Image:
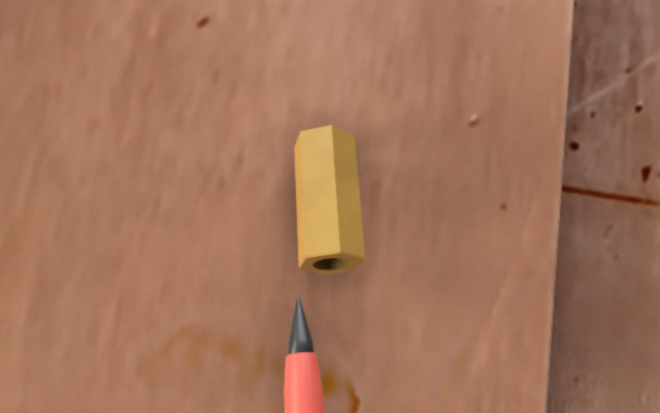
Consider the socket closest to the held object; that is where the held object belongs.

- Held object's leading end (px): [298, 297]
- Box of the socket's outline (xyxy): [312, 258, 350, 270]
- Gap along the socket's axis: 9.4 mm
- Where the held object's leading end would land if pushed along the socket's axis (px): [296, 261]
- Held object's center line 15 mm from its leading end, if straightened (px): [300, 360]
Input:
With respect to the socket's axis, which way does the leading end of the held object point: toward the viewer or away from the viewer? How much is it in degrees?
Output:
0.4 degrees toward
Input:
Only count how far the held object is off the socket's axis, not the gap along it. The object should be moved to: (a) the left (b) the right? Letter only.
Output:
b
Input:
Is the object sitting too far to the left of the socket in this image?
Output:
Yes
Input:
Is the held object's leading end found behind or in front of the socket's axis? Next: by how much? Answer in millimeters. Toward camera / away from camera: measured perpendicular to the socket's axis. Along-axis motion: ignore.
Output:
4.0 mm in front
